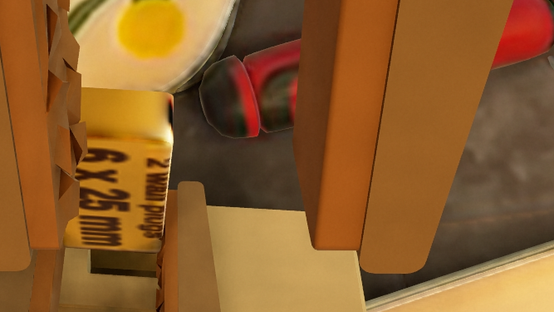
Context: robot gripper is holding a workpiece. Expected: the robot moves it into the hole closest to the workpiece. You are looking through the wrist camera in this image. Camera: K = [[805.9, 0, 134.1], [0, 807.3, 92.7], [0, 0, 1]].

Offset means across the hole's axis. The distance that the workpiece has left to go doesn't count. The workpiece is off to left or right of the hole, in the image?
Left
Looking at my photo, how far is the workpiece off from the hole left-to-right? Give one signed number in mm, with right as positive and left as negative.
-5.1 mm
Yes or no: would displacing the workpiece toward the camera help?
No
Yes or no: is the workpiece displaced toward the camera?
Yes
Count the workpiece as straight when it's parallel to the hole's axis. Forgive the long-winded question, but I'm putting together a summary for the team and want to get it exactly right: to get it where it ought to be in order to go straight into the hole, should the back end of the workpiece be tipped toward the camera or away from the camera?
Away
